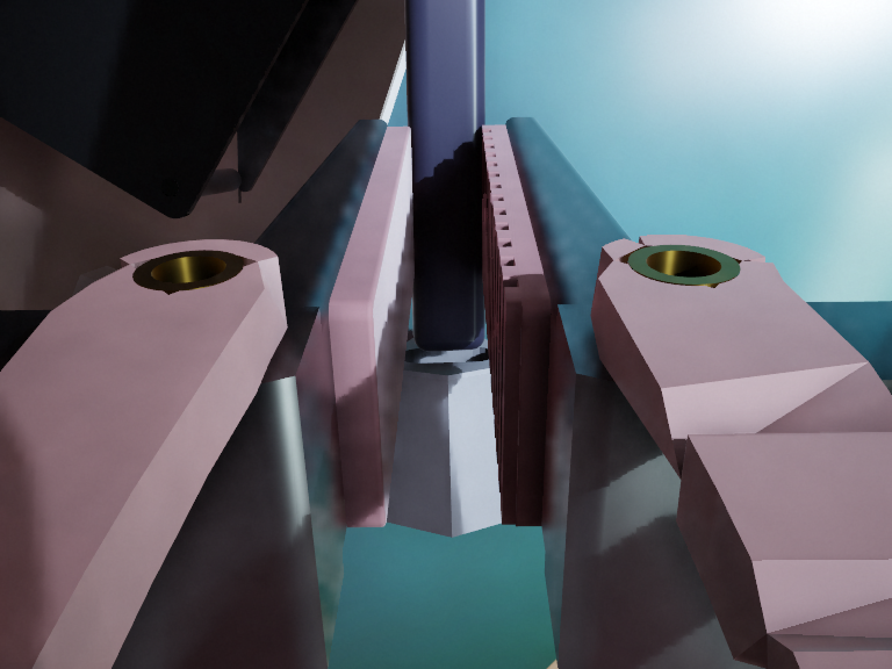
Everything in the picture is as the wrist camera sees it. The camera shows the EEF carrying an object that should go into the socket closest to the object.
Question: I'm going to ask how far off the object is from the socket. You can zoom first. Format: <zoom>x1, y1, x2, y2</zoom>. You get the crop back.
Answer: <zoom>300, 80, 610, 390</zoom>
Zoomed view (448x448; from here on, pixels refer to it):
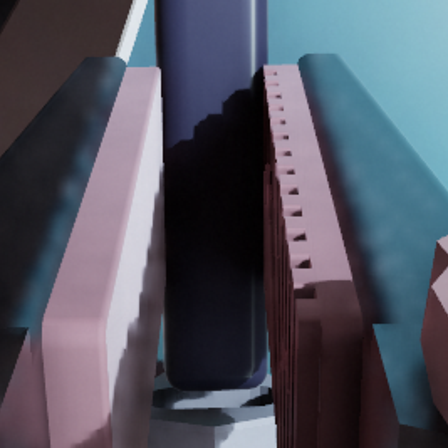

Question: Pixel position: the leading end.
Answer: (215, 386)

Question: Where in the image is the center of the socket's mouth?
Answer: (213, 396)

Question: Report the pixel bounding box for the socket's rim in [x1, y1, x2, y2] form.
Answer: [148, 385, 278, 408]

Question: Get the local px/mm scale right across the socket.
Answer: 10.0

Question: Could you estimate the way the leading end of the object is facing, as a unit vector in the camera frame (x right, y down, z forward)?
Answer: [0.01, 0.96, 0.29]

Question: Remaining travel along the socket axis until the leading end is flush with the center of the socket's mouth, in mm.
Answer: 1.6 mm

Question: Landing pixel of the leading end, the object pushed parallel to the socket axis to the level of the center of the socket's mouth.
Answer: (216, 402)

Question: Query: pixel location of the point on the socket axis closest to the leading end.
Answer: (212, 381)

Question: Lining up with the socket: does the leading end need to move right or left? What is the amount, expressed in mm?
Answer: left, 0.3 mm

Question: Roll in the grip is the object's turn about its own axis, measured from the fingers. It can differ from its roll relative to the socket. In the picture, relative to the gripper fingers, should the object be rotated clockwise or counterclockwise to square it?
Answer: It should be rotated clockwise.

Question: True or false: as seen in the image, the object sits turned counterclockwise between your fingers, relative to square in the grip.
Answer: True

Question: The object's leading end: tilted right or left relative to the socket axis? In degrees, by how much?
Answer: left, 1°

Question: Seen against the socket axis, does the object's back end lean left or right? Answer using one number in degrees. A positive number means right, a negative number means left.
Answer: +1

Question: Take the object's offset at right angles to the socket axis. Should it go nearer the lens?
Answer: No

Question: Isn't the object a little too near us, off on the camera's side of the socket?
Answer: Yes

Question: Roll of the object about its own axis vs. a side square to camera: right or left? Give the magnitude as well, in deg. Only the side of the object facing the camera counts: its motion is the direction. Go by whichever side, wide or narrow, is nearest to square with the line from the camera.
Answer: right, 6°

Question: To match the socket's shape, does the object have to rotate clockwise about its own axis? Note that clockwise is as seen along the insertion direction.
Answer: yes

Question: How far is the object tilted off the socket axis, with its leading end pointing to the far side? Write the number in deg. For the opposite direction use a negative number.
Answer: +5

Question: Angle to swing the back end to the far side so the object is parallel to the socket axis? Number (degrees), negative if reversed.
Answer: +5

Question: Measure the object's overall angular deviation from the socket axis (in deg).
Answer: 5°
